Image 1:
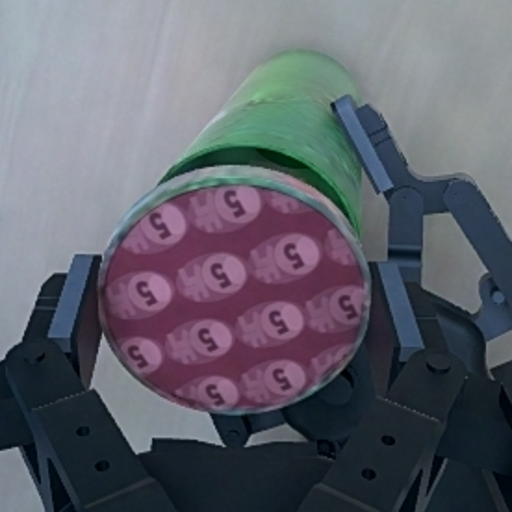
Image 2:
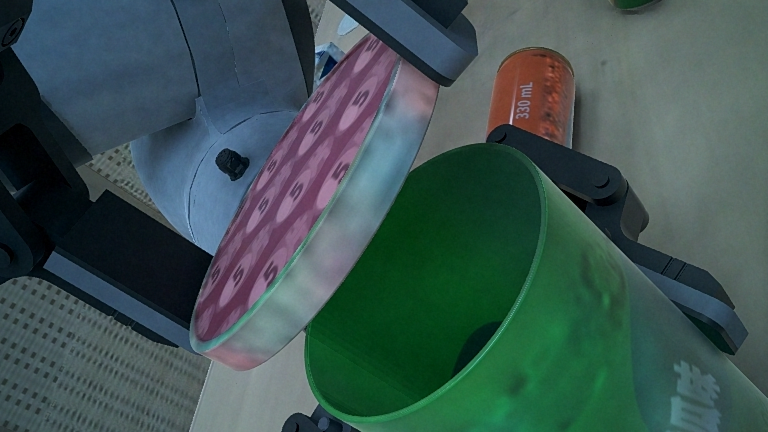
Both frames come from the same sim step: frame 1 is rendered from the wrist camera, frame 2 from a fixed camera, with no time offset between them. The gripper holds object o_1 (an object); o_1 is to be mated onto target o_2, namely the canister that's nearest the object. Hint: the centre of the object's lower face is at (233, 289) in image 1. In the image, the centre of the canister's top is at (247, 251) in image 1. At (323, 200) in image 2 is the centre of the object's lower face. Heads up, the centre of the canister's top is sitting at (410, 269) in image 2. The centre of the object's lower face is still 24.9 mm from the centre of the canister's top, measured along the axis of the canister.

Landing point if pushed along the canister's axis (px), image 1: (247, 254)
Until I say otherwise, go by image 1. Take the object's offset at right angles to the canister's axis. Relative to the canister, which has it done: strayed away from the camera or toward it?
away
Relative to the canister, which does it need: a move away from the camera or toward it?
toward
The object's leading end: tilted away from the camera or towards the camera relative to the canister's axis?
Towards
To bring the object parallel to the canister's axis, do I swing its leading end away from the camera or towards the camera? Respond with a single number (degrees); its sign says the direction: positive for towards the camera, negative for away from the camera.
-2
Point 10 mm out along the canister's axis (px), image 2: (377, 243)
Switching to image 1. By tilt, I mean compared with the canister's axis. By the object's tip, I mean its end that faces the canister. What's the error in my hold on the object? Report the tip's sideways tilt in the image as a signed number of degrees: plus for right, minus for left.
-11°
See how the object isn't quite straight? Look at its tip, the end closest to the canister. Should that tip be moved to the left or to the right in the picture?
Right
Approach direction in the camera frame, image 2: [0.68, 0.55, 0.49]
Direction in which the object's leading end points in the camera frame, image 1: [0.02, -0.41, 0.91]
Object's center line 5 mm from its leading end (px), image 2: (301, 186)
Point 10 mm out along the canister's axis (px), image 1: (241, 264)
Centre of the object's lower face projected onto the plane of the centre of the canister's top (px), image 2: (409, 266)
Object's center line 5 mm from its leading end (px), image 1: (233, 298)
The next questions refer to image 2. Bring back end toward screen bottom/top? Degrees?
Toward screen top, 6°
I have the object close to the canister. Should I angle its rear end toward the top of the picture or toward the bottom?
Top
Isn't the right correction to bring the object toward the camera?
Yes
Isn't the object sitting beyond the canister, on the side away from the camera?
Yes
